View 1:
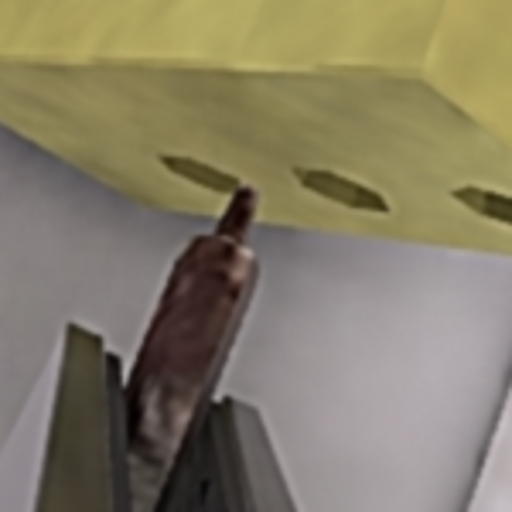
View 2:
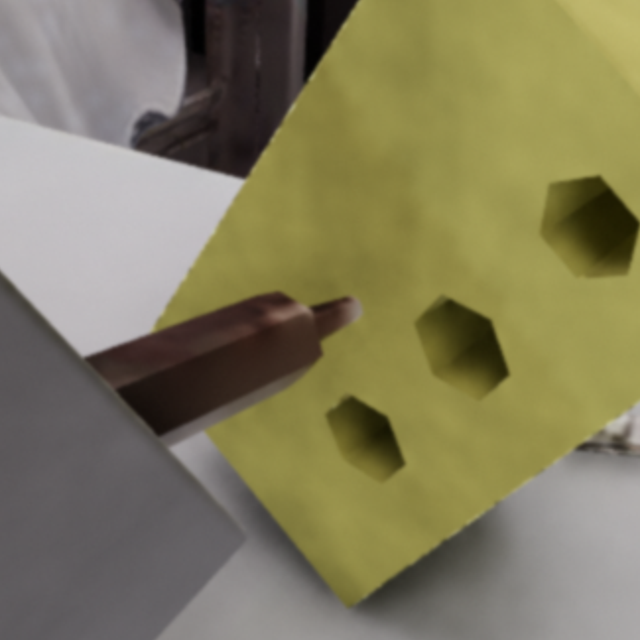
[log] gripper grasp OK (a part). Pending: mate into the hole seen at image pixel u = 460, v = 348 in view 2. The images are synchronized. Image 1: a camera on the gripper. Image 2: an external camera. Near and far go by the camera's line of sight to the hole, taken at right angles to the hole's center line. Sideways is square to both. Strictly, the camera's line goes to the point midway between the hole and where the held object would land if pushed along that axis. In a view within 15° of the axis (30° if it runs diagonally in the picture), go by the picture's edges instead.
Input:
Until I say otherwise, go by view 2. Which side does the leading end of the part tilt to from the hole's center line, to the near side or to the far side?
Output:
far side

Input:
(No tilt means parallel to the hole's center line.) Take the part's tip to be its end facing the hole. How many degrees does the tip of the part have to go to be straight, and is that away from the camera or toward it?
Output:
4°, toward the camera
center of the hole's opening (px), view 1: (340, 190)
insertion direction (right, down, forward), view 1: [0.35, -0.92, 0.15]

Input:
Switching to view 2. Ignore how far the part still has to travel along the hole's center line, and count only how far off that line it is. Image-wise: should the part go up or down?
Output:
Down

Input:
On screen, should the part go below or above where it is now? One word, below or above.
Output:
below
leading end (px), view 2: (353, 307)
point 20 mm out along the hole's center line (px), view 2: (289, 481)
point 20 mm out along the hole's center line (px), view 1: (273, 372)
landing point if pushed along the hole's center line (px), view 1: (265, 149)
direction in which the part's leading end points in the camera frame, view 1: [0.36, -0.89, 0.28]
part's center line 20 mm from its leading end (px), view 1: (176, 371)

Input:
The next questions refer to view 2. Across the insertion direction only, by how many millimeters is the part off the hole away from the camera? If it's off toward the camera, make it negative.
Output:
+3.8 mm

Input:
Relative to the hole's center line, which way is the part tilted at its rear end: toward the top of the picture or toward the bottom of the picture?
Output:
up
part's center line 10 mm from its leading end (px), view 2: (259, 347)
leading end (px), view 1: (249, 189)
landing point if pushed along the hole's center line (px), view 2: (387, 287)

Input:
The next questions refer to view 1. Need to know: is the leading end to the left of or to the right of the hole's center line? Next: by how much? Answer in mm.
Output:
8.5 mm left

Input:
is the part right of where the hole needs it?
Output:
no
